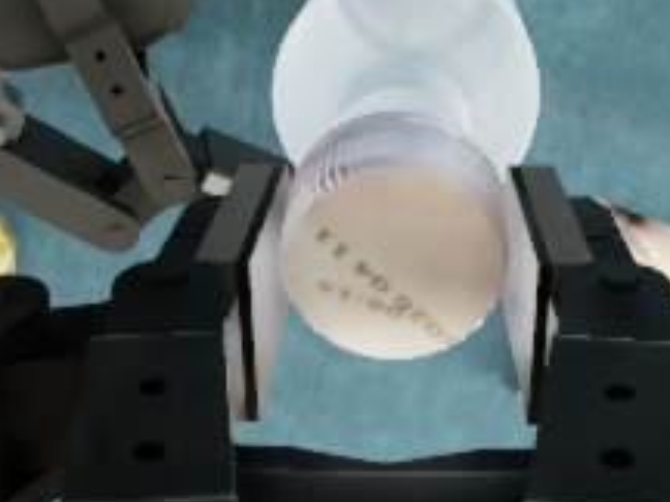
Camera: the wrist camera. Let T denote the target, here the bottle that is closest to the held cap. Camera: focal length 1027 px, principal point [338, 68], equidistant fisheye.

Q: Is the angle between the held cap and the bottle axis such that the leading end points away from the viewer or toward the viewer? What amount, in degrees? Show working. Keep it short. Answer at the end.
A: If it were straight, the held cap would be seen about 22° from end-on
It's seen about 26° from end-on
Its back end leans 26 - 22 = 4° away from the viewer, so its leading end points toward the viewer
Final answer: toward, 4°
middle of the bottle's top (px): [399, 155]
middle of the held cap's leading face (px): [396, 211]
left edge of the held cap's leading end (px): [288, 203]
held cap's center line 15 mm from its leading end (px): [395, 258]
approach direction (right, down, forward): [0.08, -0.24, 0.97]
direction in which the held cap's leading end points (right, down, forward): [0.06, -0.30, 0.95]
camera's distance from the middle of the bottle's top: 18.2 cm
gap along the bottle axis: 27.5 mm
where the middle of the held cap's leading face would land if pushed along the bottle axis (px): [401, 152]
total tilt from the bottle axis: 4°
